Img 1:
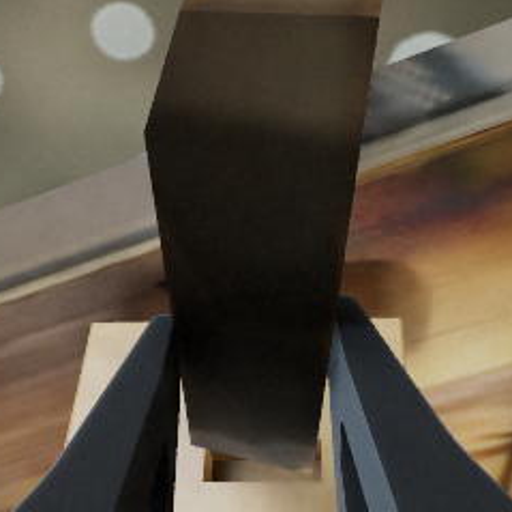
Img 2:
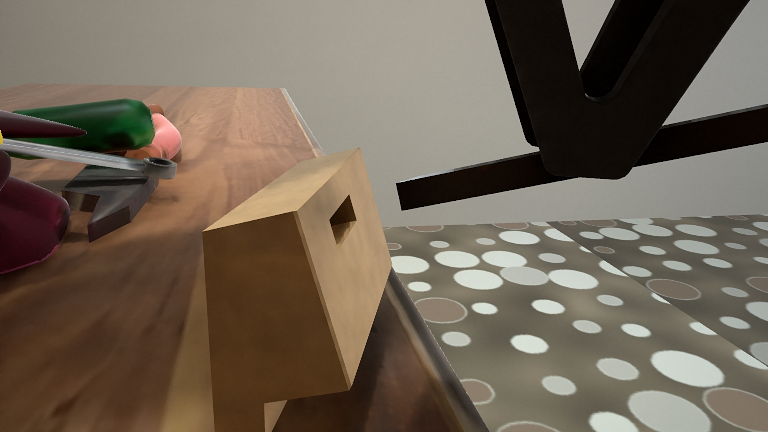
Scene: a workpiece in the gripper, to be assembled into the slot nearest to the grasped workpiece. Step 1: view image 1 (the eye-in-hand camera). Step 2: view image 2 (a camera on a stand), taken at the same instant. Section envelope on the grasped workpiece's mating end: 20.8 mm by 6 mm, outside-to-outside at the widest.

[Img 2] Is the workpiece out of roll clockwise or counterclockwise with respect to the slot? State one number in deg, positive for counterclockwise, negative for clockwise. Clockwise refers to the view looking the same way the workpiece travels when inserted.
-10
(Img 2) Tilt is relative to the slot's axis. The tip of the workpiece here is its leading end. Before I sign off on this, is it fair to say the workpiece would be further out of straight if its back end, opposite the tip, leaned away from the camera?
No
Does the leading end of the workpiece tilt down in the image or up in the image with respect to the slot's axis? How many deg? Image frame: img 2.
1 degree up
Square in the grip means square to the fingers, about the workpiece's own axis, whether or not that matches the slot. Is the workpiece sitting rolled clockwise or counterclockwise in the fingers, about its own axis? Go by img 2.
Clockwise
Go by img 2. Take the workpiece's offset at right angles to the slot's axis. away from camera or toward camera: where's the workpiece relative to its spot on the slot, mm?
toward camera, 1.1 mm
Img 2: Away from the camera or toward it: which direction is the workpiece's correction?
Away from the camera.
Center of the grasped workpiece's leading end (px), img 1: [255, 441]
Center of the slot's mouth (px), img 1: [262, 459]
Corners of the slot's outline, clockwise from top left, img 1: [205, 439], [321, 438], [321, 481], [202, 481]
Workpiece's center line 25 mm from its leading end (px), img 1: [255, 373]
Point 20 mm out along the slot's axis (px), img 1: [252, 413]
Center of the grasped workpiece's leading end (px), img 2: [409, 192]
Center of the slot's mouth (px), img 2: [344, 220]
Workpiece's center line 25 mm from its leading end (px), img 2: [520, 170]
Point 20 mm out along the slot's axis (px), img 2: [426, 202]
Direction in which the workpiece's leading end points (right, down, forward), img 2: [-0.94, 0.18, 0.30]
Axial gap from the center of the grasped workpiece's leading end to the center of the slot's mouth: 0.0169 m
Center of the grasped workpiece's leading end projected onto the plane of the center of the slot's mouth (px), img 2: [340, 207]
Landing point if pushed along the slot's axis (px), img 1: [263, 479]
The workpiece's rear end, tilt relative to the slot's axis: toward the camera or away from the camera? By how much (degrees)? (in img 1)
2 degrees toward
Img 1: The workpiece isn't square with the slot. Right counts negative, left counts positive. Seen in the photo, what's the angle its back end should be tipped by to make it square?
5°
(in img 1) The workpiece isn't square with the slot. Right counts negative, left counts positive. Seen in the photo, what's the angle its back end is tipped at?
-5°
